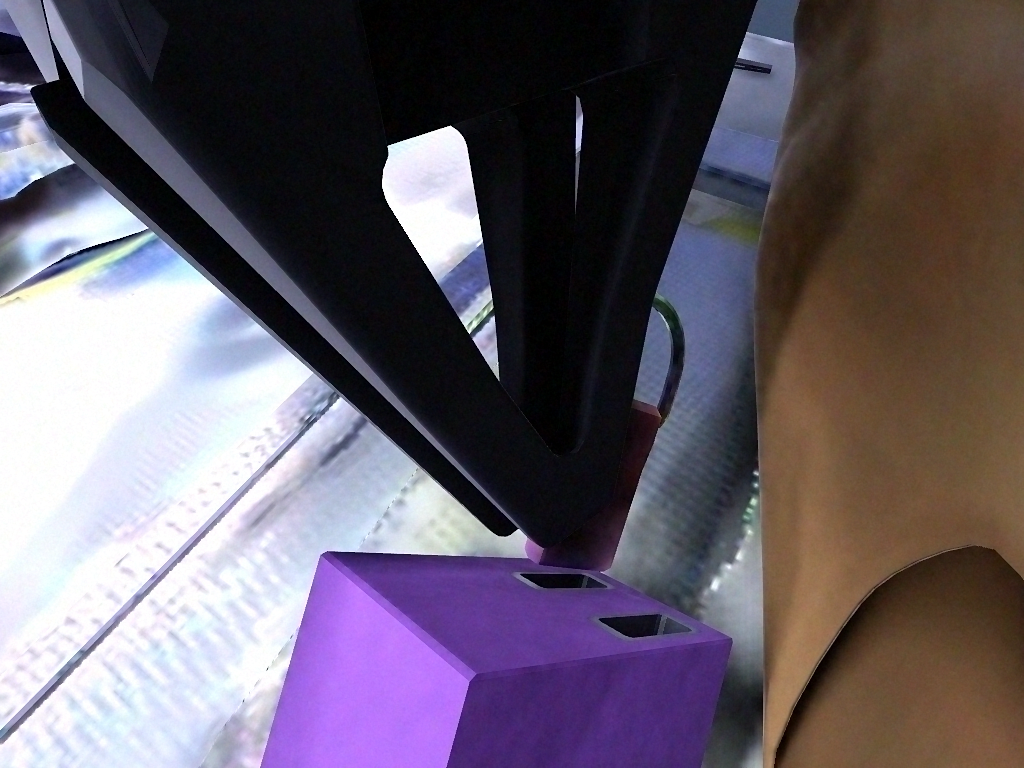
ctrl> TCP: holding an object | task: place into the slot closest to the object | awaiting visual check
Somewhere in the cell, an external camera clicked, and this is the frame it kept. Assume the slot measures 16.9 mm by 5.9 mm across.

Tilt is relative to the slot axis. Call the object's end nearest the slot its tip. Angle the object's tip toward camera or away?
toward

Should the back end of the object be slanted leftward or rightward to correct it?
It should be slanted leftward.

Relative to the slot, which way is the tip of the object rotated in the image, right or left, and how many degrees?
Left, 2.9 degrees

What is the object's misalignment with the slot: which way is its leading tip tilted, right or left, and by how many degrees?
Left, 2.9 degrees
